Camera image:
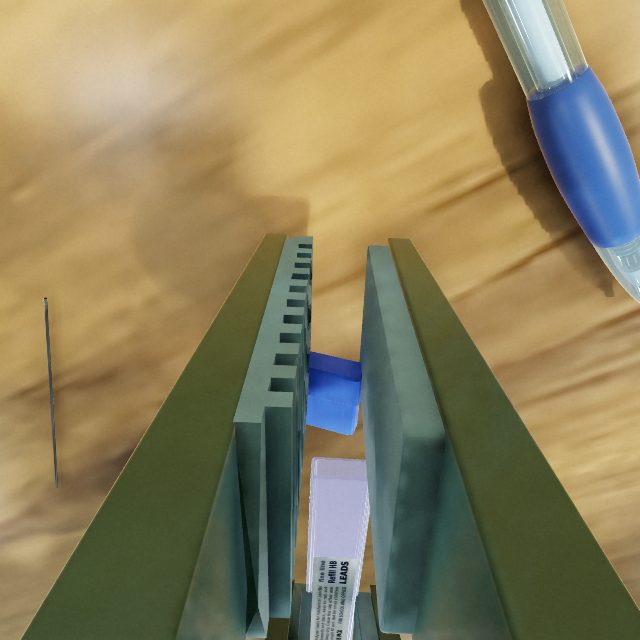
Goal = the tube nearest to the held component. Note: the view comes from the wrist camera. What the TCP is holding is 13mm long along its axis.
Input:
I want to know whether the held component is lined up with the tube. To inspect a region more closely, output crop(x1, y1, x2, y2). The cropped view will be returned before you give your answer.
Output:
crop(240, 340, 420, 520)
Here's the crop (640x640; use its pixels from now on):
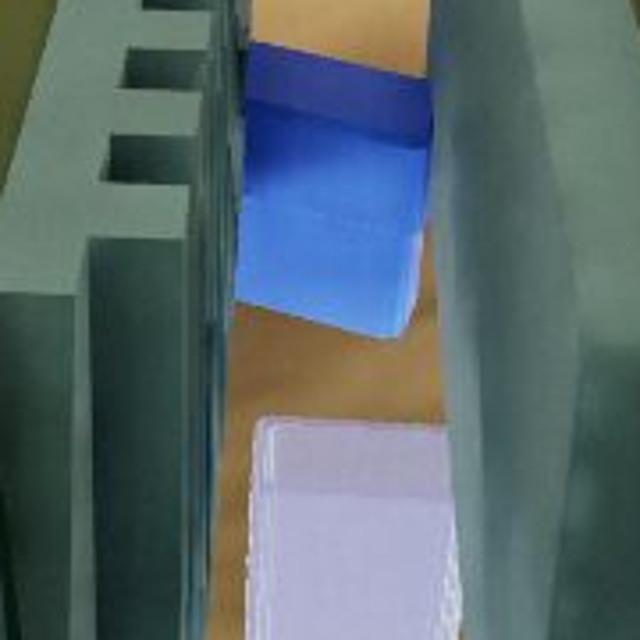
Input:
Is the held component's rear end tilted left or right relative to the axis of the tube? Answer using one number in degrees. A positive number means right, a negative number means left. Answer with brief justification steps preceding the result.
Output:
Leading end at [316, 297]
10 mm back along its center line: [323, 133]
If it were straight, that would be at [326, 134]
The difference has a component of 2.2 px left
At about 22.23 px/mm, that's 2.2 / 22.23 = 0.1 mm
Its rear end leans asin(0.1 / 10) = 1° that way, so its leading end points right
Final answer: -1
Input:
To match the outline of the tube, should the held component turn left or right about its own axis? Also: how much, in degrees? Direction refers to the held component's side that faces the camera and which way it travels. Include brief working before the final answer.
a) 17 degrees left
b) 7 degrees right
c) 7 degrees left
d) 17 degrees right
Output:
Across its leading end, its midline runs from [225, 273] to [409, 322]
Matched to the tube, that would run from [219, 293] to [413, 301]
So it's rolled about 17° left
Final answer: d
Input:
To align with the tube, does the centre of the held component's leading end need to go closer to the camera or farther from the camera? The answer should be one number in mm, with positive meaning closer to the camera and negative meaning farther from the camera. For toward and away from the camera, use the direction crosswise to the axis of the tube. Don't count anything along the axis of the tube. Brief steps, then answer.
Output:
Leading end at [316, 297], tube at [364, 458]
Gap along the axis ≈ 5.7 mm
Pushed straight in, it lands at [311, 381]
Its miss has a component of 72.4 px farther from the camera
Scale that way ≈ 15.76 px/mm
Offset = 72.4 / 15.76 = 4.6 mm
Final answer: +4.6
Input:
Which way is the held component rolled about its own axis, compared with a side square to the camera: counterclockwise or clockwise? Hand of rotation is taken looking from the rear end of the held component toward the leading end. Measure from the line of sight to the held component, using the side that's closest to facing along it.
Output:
clockwise
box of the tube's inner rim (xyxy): [263, 423, 466, 495]
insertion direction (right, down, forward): [-0.03, 0.84, 0.54]
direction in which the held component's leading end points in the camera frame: [-0.03, 0.84, 0.54]
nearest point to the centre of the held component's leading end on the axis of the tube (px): [372, 373]
